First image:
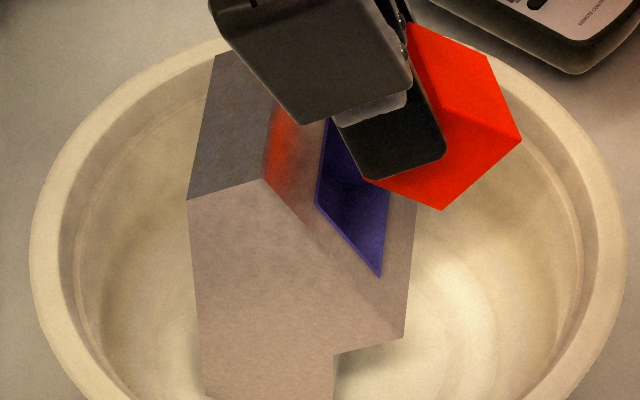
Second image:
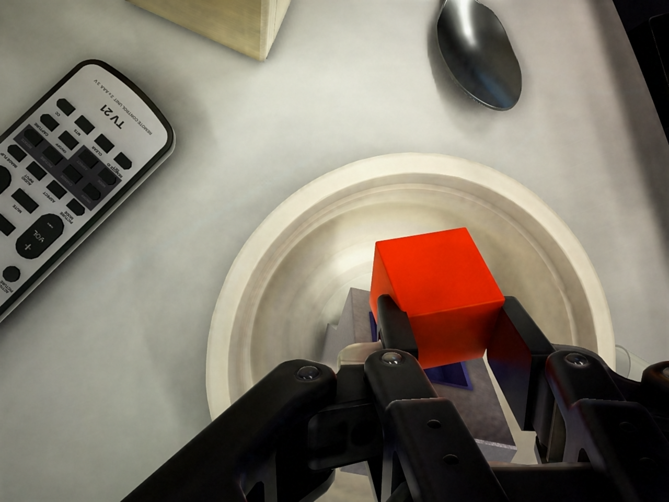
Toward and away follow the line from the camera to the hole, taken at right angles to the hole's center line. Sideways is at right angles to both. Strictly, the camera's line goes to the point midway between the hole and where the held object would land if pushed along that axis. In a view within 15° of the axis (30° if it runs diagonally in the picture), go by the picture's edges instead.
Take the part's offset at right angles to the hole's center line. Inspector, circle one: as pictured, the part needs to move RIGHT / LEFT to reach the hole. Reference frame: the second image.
Right
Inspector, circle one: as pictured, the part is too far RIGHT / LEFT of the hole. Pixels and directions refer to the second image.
Left
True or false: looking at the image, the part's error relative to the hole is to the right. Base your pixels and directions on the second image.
False
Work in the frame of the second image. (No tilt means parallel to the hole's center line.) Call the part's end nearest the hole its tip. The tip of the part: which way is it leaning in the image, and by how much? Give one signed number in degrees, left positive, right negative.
-6.6°
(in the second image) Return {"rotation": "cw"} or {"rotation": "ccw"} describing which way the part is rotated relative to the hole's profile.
{"rotation": "ccw"}
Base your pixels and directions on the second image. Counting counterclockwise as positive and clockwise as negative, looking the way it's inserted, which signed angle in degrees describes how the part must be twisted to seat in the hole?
-14.6°
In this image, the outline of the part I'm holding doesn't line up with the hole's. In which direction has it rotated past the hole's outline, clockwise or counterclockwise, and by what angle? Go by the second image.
Counterclockwise, 14.6°.
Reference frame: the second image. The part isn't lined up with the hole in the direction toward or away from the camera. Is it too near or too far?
Too near
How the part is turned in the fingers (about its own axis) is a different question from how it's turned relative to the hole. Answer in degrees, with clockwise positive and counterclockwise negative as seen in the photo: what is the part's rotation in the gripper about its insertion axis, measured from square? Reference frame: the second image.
-12.8°
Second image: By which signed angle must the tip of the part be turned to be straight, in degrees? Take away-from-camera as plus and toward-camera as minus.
-21.8°
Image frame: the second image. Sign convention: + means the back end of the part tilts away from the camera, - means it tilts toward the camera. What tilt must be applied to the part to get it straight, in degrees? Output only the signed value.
+21.8
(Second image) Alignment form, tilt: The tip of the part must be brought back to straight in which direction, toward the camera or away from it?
The tip must be brought back 21.8° toward the camera.
